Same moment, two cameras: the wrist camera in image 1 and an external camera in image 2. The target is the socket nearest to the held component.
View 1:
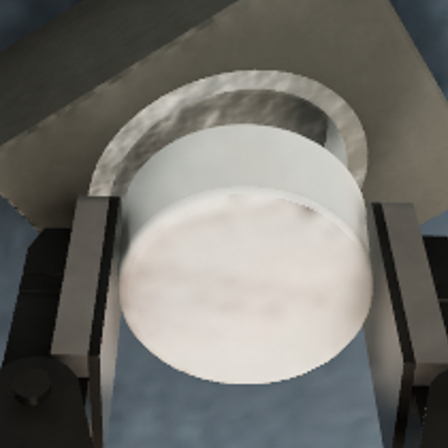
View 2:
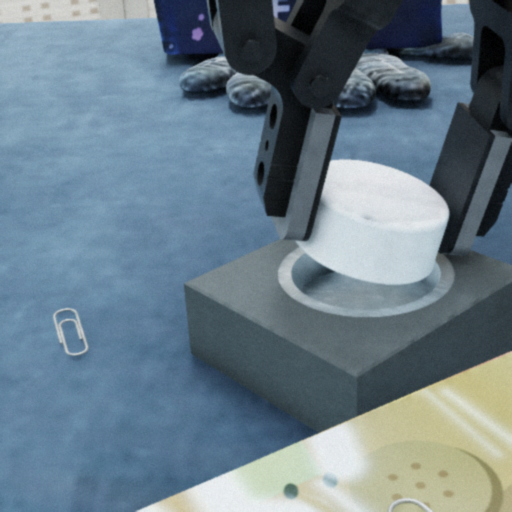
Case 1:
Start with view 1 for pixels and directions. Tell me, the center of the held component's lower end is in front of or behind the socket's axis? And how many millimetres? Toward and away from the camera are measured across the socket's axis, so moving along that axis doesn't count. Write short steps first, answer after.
View 1: leading end at [243, 224], socket at [230, 187]
View 2: leading end at [362, 245], socket at [365, 271]
Let g be the gap along the axis, d the offset away from view 1's camera, and s the offset to the right in view 1
s ≈ -0.3 mm
In view 1 it looks 6.4 mm out along the axis: 0.7 g + 0.71 d = 6.4
In view 2 it looks -0.8 mm across the axis (right is positive): -0.57 d - 0.82 s = -0.8
Solving: g = 7.3 mm, d = 1.8 mm
Final answer: behind, 1.8 mm

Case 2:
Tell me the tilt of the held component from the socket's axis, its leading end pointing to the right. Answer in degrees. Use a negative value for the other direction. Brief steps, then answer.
Leading end at [243, 224]
10 mm back along its center line: [243, 264]
If it were straight, that would be at [259, 267]
The difference has a component of 13.6 px to the left
At about 6.28 px/mm, that's 13.6 / 6.28 = 2.2 mm
Its tail end leans asin(2.2 / 10) = 13° that way, so its leading end points to the right
Final answer: 13

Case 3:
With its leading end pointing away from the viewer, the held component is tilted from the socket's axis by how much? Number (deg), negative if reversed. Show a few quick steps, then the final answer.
If it were straight, the held component would be seen about 47° from end-on
It's seen about 39° from end-on
Its tail end leans 47 - 39 = 8° toward the viewer, so its leading end points away from the viewer
Final answer: 8
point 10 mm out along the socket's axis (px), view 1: [246, 227]
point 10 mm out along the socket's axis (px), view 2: [365, 239]
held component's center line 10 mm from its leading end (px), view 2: [372, 214]
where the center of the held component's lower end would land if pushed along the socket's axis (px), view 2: [362, 268]
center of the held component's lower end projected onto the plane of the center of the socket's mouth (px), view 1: [231, 194]

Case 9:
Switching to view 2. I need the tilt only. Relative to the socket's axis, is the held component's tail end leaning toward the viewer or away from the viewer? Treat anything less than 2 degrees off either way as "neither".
neither

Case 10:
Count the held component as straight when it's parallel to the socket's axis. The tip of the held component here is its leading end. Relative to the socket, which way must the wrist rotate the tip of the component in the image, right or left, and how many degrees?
Right, 15 degrees

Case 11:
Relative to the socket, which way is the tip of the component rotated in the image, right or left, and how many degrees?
Left, 15 degrees
